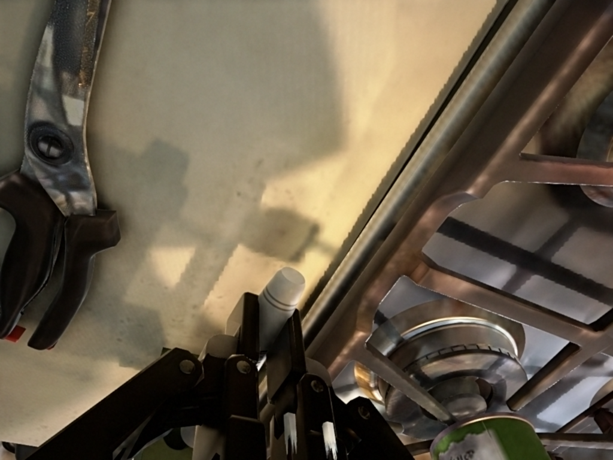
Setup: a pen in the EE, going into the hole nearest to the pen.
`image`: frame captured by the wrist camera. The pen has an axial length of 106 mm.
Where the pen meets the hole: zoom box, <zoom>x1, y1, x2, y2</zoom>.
<zoom>140, 360, 240, 460</zoom>
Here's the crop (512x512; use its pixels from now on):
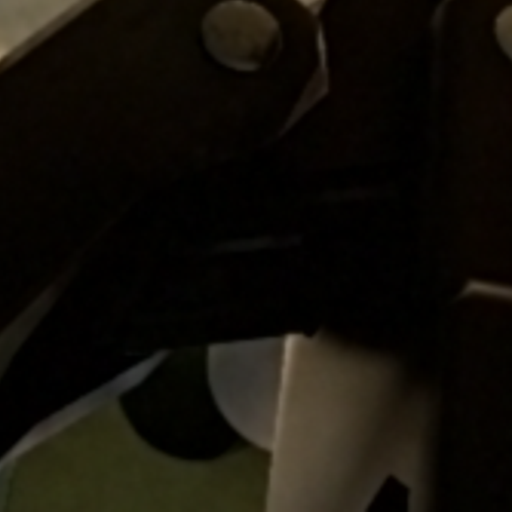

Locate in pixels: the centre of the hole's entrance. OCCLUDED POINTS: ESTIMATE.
(212, 353)

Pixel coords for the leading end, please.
(295, 370)

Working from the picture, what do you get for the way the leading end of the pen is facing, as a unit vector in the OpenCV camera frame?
[-0.47, 0.80, 0.37]

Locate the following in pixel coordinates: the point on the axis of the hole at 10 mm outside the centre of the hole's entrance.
(232, 340)

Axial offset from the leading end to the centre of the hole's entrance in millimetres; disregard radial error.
Can't tell exactly when looking along the axis: about 0 to 12 mm. A side view would help.

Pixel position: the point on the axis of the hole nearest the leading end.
(226, 344)

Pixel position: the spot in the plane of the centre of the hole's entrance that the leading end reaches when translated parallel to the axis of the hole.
(279, 378)

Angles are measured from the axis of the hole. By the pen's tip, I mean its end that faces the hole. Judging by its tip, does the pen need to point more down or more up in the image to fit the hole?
up

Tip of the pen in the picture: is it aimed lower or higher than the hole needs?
lower

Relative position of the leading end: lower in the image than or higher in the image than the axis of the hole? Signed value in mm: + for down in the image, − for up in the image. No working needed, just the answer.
1.9

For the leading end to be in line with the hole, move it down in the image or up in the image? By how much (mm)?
up, 1.9 mm
